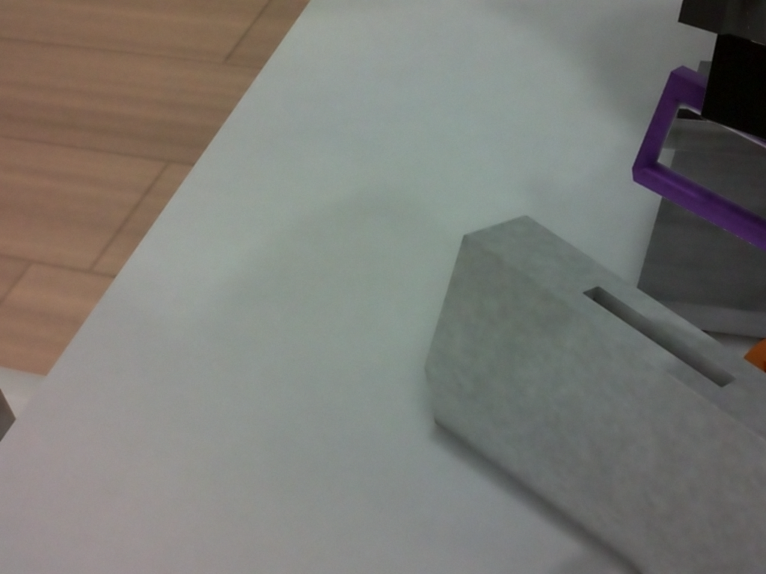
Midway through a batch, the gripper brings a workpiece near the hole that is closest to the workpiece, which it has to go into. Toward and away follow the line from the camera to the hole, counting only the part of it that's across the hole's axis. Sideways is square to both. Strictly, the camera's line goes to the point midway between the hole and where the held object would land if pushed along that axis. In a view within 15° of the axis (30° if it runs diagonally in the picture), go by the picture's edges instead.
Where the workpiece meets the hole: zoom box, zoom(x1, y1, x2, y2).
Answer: zoom(336, 30, 766, 460)
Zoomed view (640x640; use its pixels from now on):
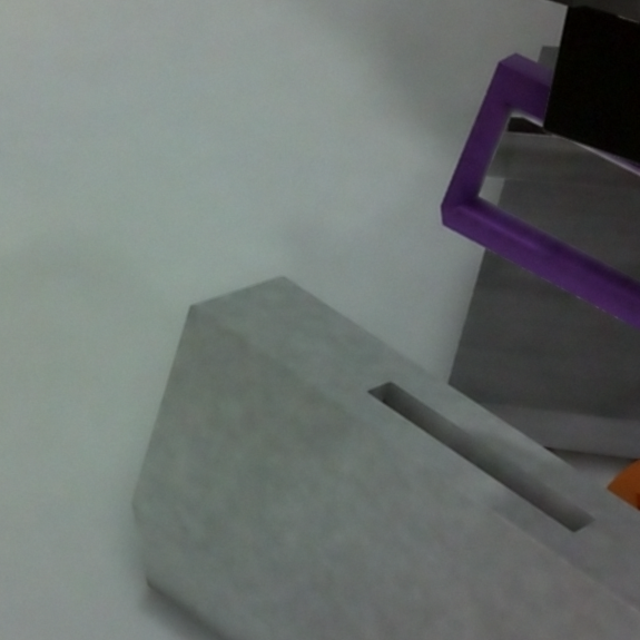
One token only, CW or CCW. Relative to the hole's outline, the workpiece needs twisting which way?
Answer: CW
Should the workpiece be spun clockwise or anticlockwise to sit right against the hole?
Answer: clockwise
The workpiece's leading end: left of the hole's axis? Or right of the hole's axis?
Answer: right
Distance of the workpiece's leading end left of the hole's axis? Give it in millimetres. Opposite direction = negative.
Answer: -2
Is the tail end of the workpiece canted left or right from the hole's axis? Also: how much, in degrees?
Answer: 2 deg right
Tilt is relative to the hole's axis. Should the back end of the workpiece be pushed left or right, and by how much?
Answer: Left, 2°
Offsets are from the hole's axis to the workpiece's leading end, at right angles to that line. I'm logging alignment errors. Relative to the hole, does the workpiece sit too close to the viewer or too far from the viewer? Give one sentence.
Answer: It sits too close to the viewer.
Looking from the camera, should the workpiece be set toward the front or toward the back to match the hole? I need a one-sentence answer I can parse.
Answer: It should be set toward the back.
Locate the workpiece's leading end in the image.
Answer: [561, 282]
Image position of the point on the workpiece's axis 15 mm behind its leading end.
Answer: [601, 193]
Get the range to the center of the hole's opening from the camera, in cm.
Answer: 32.8 cm
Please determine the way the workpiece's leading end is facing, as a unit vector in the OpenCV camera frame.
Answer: [-0.25, 0.81, 0.53]
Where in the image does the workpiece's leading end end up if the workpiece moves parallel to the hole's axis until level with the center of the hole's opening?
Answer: [482, 476]
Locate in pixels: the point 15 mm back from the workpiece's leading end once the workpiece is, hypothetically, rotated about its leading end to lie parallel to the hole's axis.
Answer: [598, 191]
